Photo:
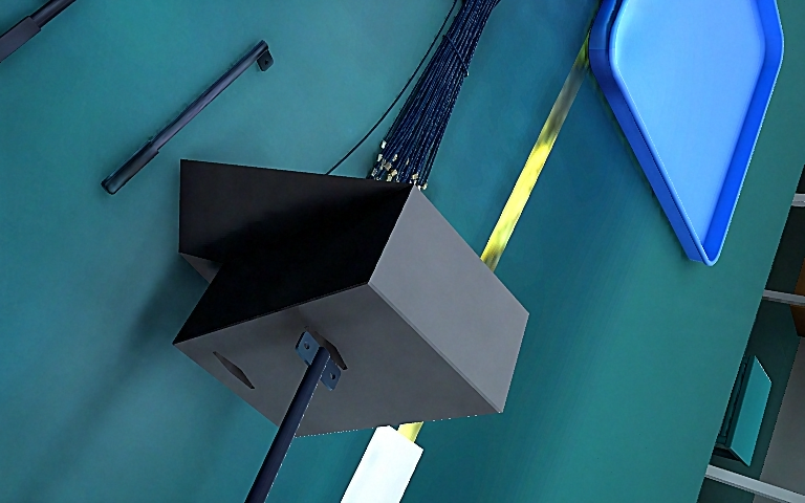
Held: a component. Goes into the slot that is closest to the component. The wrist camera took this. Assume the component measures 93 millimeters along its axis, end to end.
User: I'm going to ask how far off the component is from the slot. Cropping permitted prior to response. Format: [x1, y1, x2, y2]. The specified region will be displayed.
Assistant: [150, 183, 470, 503]
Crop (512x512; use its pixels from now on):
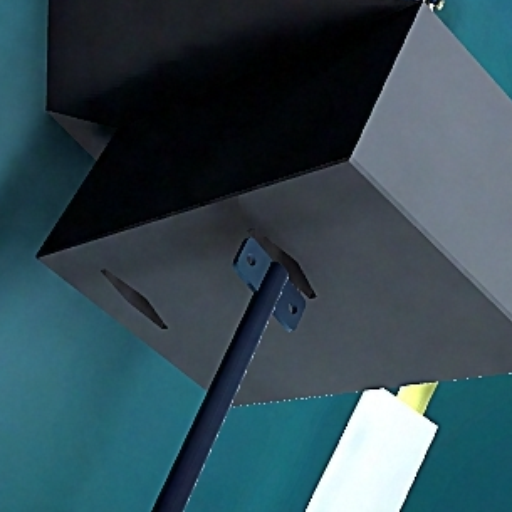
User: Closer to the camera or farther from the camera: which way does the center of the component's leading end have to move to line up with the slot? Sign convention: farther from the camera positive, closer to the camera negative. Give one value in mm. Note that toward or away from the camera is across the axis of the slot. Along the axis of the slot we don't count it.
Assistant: 7.2
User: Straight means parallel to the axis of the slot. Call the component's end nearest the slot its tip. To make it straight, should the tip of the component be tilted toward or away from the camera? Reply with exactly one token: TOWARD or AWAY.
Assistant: TOWARD
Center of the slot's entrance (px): (284, 263)
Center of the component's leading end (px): (278, 268)
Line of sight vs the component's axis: 53°
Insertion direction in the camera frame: [0.32, -0.72, 0.62]
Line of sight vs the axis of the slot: 61°
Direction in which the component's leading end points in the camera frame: [0.26, -0.63, 0.73]
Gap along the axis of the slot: 5.4 mm
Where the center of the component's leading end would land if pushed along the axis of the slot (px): (289, 245)
